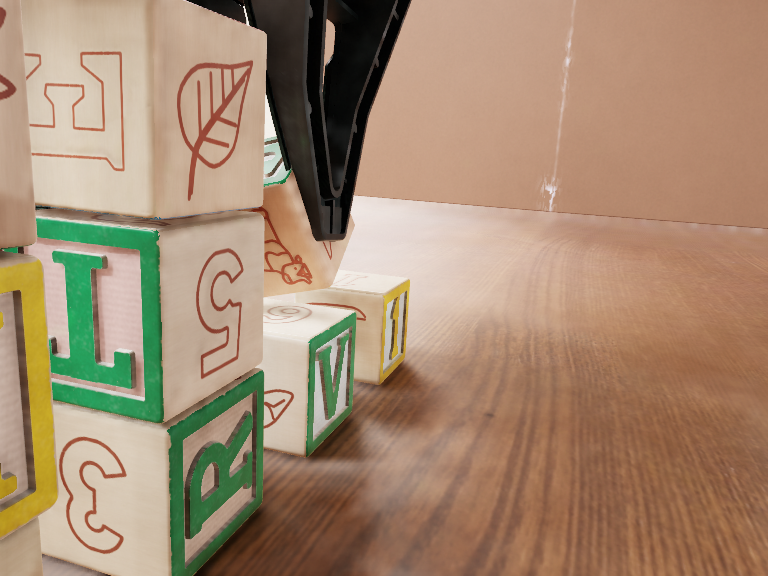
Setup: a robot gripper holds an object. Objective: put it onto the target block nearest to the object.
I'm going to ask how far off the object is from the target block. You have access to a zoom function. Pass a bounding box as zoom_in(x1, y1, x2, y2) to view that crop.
zoom_in(100, 100, 440, 440)
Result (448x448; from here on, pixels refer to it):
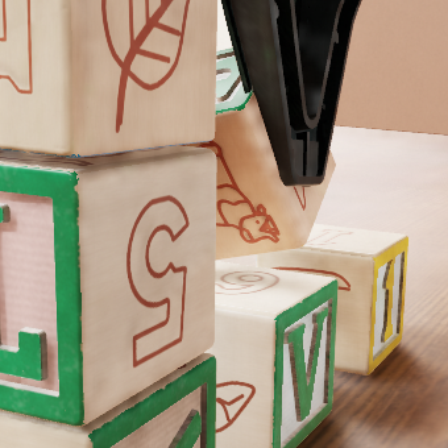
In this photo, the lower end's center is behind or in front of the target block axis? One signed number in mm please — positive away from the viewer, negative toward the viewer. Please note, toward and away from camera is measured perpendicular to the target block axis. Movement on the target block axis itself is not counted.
12
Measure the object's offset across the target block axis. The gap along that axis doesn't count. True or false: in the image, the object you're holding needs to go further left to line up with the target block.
True
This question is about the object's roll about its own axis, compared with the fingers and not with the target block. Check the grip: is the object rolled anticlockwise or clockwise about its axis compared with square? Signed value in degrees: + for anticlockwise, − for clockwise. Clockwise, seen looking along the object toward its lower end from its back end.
3
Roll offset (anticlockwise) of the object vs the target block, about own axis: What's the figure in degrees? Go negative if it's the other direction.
6
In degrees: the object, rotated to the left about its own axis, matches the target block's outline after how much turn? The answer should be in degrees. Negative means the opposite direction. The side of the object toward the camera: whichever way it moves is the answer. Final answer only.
6
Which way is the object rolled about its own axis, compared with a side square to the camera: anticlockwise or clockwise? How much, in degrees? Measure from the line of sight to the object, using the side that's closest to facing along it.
30° clockwise
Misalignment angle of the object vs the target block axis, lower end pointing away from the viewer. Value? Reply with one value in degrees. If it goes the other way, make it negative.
20
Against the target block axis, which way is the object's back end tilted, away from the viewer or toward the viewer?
Toward
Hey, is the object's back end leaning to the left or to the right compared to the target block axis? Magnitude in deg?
23° left
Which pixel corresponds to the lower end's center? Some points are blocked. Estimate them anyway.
(256, 213)
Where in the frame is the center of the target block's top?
(240, 283)
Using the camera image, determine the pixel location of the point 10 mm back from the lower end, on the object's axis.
(237, 173)
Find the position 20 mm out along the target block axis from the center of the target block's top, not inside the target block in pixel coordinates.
(242, 180)
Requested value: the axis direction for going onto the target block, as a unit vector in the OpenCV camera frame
[-0.05, 0.97, 0.22]
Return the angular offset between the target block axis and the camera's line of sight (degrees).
74
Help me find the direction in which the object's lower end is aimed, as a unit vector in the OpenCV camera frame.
[0.29, 0.78, 0.56]
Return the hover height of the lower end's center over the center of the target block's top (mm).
12
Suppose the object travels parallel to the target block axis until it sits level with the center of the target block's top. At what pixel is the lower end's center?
(255, 268)
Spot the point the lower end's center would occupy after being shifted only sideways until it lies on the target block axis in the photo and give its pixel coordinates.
(241, 224)
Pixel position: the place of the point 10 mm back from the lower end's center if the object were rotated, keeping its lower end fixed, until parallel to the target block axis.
(257, 164)
